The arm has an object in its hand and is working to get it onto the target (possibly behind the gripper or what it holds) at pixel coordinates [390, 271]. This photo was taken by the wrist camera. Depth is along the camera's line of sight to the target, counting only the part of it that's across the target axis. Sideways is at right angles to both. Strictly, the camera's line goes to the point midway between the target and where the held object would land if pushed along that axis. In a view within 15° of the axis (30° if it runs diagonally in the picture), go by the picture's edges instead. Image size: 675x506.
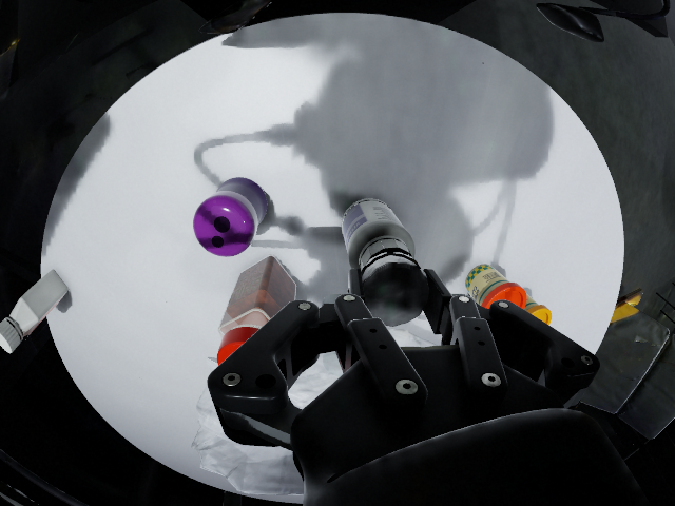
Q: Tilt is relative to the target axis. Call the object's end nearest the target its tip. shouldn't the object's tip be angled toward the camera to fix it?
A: yes

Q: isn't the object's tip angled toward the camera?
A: no

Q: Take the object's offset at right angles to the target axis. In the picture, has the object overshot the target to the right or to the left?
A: It has overshot to the left.
